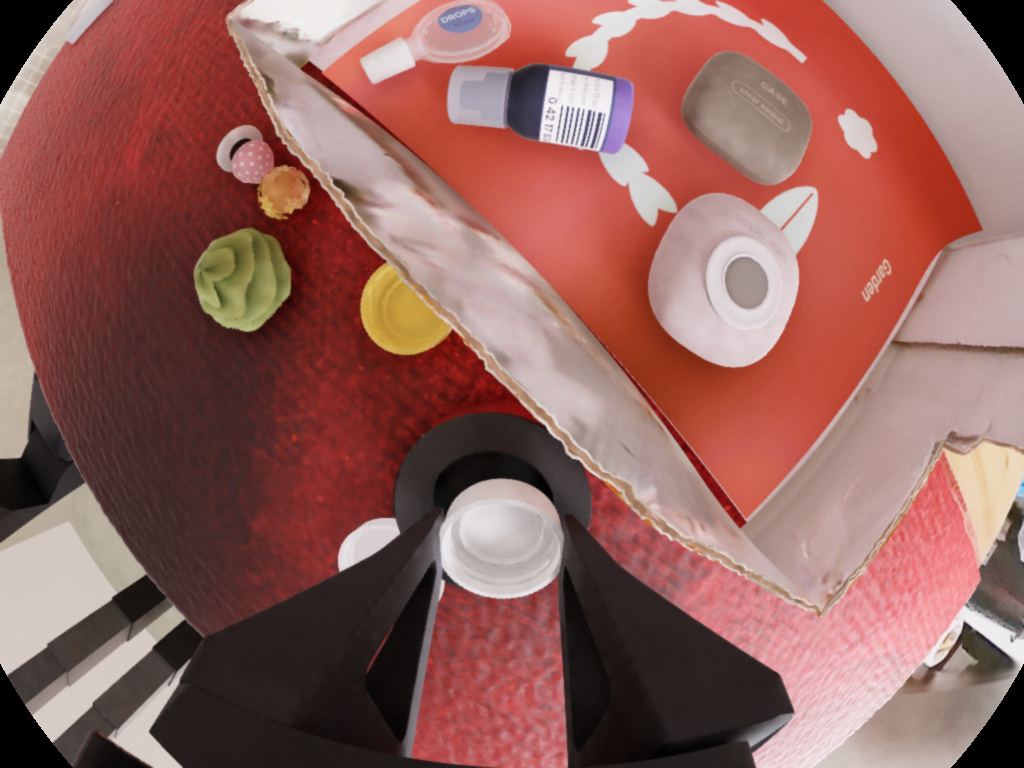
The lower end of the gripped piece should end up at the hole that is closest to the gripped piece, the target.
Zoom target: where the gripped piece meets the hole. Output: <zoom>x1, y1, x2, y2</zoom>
<zoom>330, 320, 610, 600</zoom>
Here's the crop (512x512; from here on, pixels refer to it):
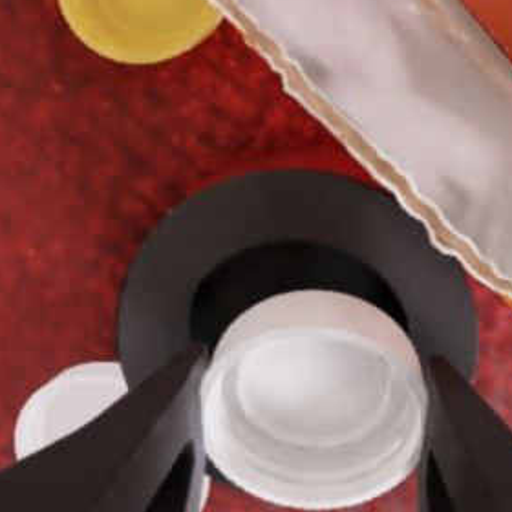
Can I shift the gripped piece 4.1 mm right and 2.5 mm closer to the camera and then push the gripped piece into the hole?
Not yet. That move goes the wrong way. Swing the gripped piece's tail end 9 deg closer to the camera, pivoting on its leading end. Move the gripped piece 4.1 mm left and 2.5 mm closer to the camera. Then push it straight in.
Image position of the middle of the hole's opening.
(294, 351)
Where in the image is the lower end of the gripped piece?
(316, 375)
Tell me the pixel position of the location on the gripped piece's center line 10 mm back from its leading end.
(313, 412)
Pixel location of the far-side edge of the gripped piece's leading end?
(305, 451)
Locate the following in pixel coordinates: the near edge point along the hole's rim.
(308, 240)
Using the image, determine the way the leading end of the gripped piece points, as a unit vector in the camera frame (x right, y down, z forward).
[0.02, -0.24, 0.97]
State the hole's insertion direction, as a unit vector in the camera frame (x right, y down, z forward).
[0.02, -0.09, 1.00]
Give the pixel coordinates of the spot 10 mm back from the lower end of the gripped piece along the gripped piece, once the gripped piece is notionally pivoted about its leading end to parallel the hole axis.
(313, 403)
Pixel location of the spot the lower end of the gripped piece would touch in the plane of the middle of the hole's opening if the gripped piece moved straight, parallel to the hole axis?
(317, 368)
